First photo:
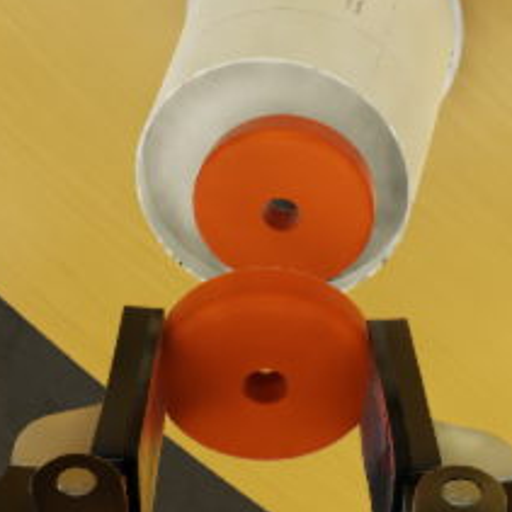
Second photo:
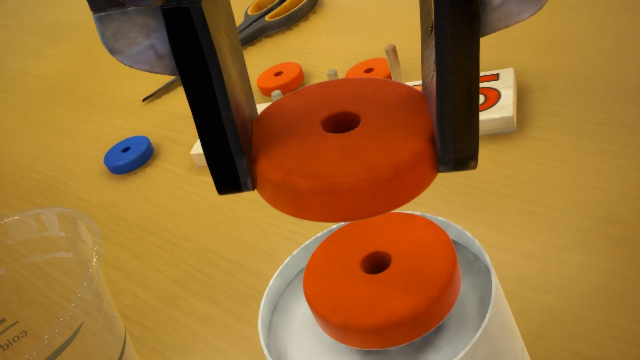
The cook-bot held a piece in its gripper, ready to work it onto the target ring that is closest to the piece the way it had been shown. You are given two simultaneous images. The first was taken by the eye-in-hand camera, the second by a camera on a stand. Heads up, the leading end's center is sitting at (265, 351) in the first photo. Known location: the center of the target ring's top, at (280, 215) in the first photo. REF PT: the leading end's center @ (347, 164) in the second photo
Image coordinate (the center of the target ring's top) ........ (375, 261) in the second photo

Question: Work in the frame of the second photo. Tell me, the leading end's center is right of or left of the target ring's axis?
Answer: Right
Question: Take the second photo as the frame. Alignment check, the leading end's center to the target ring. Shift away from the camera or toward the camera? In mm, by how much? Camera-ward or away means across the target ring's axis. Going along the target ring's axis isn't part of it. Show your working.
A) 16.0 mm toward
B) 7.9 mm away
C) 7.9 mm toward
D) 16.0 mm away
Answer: The second photo: leading end at (347, 164), target ring at (375, 261)
The first photo: leading end at (265, 351), target ring at (280, 215)
Let g be the gap along the axis, d the offset away from the second photo's camera, and s the offset to the right in the second photo
s ≈ 1.4 mm
In the second photo it looks 19.7 mm out along the axis: 0.73 g + 0.68 d = 19.7
In the first photo it looks 23.8 mm out along the axis: 0.52 g - 0.8 d - 0.3 s = 23.8
Solving: g = 34.4 mm, d = -7.9 mm
So: B
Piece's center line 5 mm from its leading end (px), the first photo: (265, 369)
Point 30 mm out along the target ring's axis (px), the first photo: (256, 300)
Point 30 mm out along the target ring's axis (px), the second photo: (339, 162)
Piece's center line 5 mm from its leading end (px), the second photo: (344, 143)
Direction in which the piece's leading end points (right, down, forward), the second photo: [0.15, 0.80, 0.59]
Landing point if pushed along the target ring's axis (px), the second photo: (389, 282)
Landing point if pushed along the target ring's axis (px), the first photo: (291, 248)
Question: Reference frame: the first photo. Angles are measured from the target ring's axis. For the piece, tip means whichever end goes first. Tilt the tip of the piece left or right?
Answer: Right
